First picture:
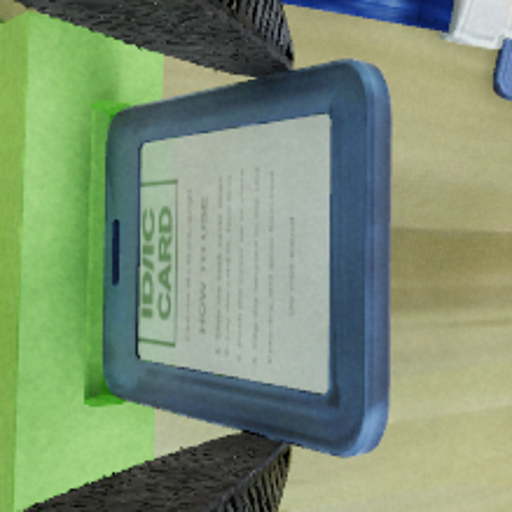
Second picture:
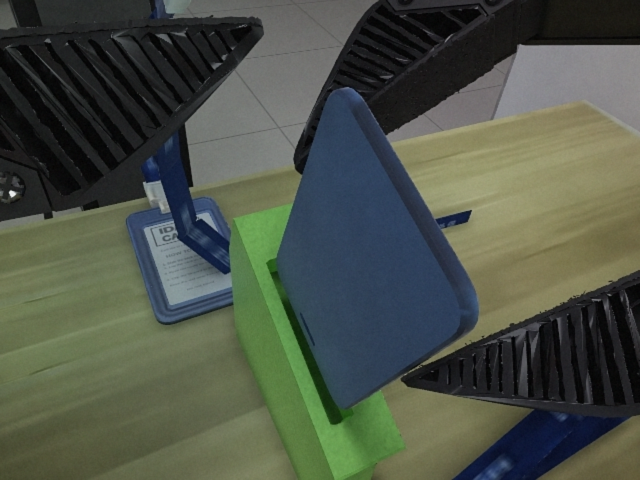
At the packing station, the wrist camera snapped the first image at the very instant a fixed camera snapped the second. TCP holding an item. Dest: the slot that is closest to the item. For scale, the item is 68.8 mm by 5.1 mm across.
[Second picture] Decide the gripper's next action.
It's lined up and straight, so guide it straight in.

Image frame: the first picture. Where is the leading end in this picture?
(113, 252)

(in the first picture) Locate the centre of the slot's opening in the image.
(111, 252)

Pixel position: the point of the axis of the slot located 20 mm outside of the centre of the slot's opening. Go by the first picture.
(147, 251)

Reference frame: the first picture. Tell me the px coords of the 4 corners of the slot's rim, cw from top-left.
(92, 98), (137, 104), (129, 403), (83, 408)

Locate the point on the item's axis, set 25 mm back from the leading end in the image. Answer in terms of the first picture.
(158, 253)

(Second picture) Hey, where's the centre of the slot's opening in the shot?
(307, 334)

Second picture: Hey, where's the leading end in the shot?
(309, 332)

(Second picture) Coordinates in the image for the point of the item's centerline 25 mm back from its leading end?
(322, 312)

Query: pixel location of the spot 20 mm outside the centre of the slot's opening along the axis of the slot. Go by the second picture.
(317, 320)

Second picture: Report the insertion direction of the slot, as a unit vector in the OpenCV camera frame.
[-0.22, 0.45, 0.87]

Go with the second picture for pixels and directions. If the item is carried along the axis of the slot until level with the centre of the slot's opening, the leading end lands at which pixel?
(308, 334)

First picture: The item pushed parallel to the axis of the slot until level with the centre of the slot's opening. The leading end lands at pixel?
(110, 252)

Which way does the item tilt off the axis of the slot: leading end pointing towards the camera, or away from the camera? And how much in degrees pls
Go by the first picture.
1 degree away
